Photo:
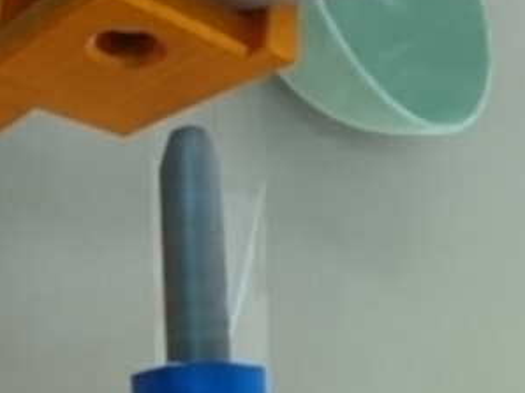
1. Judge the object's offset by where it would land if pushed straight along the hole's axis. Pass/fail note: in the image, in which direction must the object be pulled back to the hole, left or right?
Left
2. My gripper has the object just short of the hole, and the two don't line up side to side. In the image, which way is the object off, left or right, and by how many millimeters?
Right, 6.7 mm
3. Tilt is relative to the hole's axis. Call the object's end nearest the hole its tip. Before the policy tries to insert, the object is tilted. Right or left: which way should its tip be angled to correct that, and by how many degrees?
Right, 5 degrees
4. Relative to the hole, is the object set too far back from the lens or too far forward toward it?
Too far forward toward the lens, 1.5 mm.
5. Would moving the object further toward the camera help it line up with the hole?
No
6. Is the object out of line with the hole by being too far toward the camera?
Yes
